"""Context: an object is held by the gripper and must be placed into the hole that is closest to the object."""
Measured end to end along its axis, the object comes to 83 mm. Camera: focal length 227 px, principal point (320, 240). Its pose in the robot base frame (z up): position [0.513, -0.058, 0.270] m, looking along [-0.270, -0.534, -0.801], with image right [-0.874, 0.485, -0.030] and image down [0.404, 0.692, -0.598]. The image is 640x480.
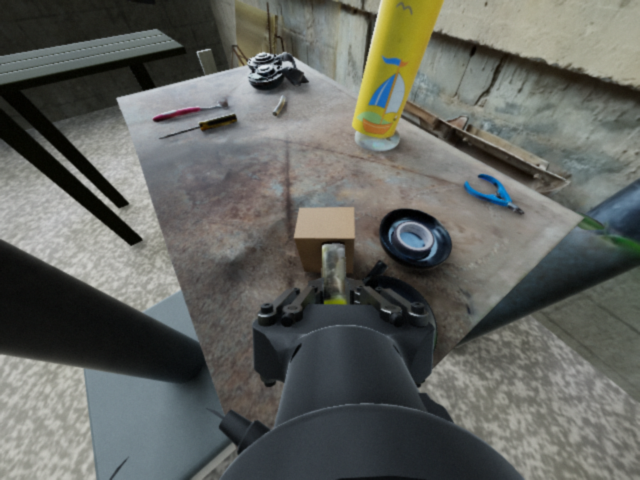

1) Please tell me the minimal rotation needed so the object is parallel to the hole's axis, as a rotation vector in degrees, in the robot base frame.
[4, -3, -5]
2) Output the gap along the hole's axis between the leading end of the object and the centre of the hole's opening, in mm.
4.0 mm
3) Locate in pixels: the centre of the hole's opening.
(333, 245)
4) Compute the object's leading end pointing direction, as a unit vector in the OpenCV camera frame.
[0.00, -0.85, 0.52]
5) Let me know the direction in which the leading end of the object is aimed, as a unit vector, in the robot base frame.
[-0.48, -0.87, 0.09]
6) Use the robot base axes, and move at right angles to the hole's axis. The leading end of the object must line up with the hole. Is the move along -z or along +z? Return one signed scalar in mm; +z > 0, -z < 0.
-4.2
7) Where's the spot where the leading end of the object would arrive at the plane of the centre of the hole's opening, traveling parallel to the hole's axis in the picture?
(333, 242)
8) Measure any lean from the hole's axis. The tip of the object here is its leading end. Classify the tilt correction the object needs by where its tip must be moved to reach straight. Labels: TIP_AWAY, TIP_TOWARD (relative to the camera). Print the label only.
TIP_AWAY
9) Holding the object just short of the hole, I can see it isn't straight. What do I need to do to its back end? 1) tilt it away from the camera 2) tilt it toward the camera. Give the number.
2
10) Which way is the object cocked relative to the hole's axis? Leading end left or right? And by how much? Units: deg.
left, 4.6°
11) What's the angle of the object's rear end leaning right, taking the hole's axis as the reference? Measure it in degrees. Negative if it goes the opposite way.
4.6
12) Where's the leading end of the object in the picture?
(333, 245)
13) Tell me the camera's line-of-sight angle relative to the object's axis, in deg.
59.9°
